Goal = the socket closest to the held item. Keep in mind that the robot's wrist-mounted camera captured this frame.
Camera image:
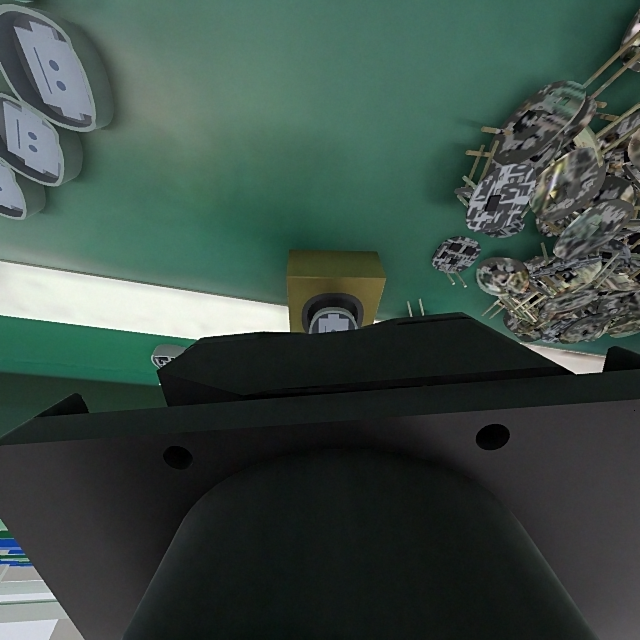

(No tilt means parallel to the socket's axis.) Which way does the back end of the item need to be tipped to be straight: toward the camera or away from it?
The back end needs to be tipped away from the camera.
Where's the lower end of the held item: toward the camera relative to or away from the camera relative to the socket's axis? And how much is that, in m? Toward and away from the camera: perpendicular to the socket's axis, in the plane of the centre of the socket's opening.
Away, 0.0004 m
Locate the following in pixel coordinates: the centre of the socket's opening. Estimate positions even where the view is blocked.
[332, 319]
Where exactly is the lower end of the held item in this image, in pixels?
[333, 332]
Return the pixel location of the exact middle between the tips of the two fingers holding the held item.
[334, 342]
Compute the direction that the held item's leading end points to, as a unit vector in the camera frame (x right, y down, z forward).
[0.04, -0.25, 0.97]
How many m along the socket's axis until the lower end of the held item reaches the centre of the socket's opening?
0.0097 m
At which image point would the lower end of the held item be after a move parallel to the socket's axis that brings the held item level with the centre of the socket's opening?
[332, 319]
